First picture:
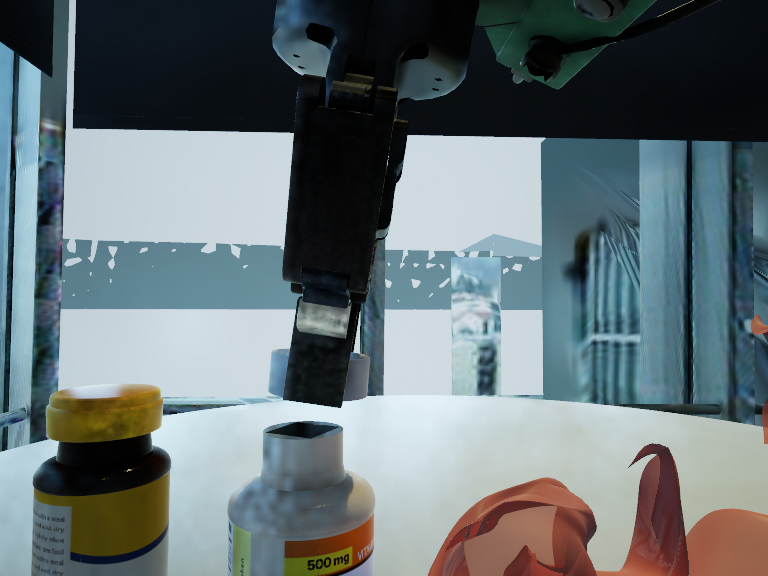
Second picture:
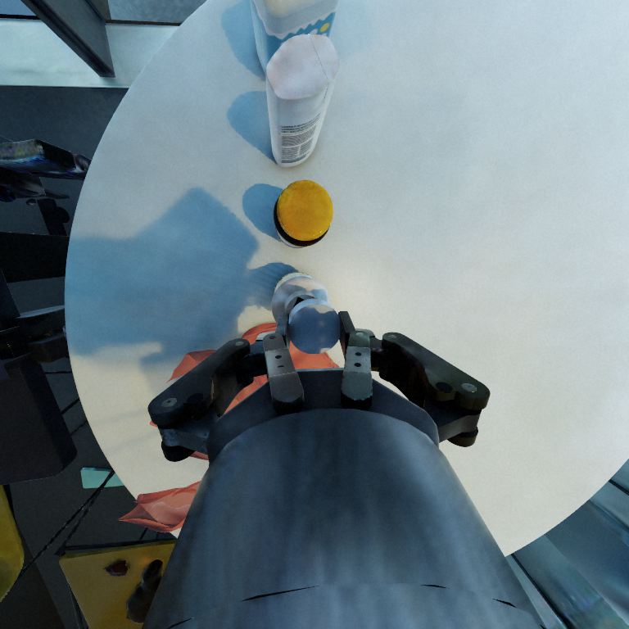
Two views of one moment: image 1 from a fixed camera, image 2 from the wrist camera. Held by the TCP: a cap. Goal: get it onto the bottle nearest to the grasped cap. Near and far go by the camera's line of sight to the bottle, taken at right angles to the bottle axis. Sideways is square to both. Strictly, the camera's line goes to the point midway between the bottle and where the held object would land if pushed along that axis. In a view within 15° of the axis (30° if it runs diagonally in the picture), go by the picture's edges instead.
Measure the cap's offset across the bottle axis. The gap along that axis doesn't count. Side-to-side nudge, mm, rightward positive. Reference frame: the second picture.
-3.1 mm
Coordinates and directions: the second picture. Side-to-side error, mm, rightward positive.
3.1 mm
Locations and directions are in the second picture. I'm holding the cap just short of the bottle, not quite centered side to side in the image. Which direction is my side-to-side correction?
Leftward.
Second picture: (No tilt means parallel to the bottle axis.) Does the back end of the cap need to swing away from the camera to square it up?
No
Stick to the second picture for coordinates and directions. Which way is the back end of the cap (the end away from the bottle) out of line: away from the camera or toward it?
Away from the camera
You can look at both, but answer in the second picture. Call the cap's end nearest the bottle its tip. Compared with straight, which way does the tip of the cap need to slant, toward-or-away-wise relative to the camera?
Away from the camera
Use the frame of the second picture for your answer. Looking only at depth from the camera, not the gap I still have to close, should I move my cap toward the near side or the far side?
Toward the near side.
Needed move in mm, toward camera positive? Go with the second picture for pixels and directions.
6.6 mm
